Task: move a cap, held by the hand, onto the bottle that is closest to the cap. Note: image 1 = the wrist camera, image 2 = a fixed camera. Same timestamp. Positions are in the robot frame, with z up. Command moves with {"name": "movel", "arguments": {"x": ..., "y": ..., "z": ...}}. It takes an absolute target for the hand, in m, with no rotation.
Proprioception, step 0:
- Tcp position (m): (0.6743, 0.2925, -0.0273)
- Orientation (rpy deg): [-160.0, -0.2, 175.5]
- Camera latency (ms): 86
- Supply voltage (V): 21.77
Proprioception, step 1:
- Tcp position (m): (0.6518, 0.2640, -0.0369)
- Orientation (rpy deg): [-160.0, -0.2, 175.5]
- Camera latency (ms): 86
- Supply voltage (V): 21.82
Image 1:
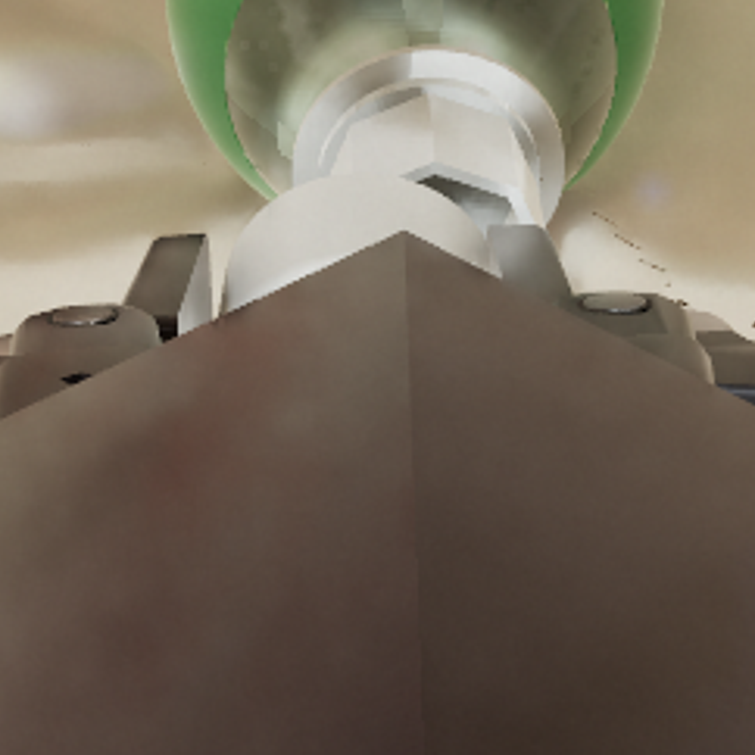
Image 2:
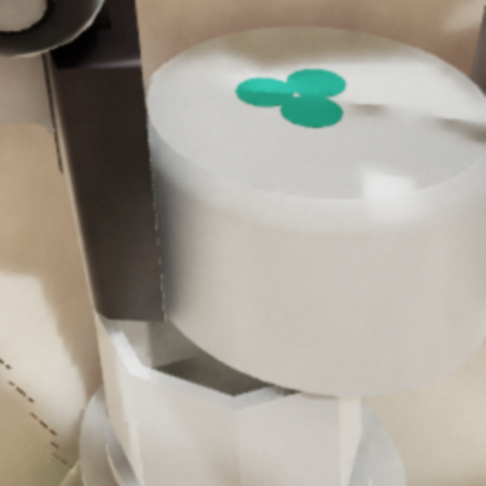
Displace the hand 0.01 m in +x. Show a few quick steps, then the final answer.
Now at (0.6518, 0.2640, -0.0369)
Move by (0.0100, 0.0000, 0.0000)
x: 0.6518 + 0.0100 = 0.6618
y: 0.2640 + 0.0000 = 0.2640
z: -0.0369 + 0.0000 = -0.0369
Final answer: {"name": "movel", "arguments": {"x": 0.6618, "y": 0.2640, "z": -0.0369}}

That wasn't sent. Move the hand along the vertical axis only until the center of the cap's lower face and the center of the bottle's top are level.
{"name": "movel", "arguments": {"x": 0.6518, "y": 0.2640, "z": -0.0406}}
